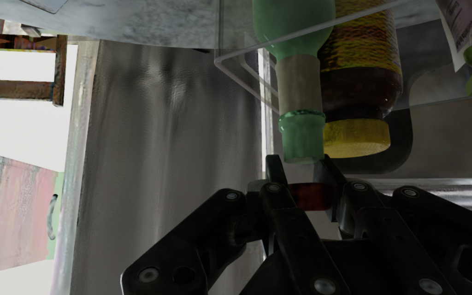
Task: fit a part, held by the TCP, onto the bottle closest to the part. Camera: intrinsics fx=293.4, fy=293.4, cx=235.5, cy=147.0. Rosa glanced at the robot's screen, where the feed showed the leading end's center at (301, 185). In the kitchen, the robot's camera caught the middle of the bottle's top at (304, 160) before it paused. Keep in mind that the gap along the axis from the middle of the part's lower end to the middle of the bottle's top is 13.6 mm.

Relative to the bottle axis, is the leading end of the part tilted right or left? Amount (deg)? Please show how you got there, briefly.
Leading end at (301, 185)
10 mm back along its center line: (303, 204)
If it were straight, that would be at (302, 204)
The difference has a component of 0.4 px right
At about 2.0 px/mm, that's 0.4 / 2.0 = 0.2 mm
Its back end leans asin(0.2 / 10) = 1° that way, so its leading end points left
So: Left, 1°
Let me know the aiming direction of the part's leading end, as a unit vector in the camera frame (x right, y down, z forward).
[-0.03, -0.97, 0.23]
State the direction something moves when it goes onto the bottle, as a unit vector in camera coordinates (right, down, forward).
[-0.01, -0.97, 0.23]
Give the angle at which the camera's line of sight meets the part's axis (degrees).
84°
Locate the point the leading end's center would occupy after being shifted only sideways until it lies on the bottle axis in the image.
(305, 186)
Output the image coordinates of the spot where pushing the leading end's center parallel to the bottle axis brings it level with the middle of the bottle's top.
(299, 159)
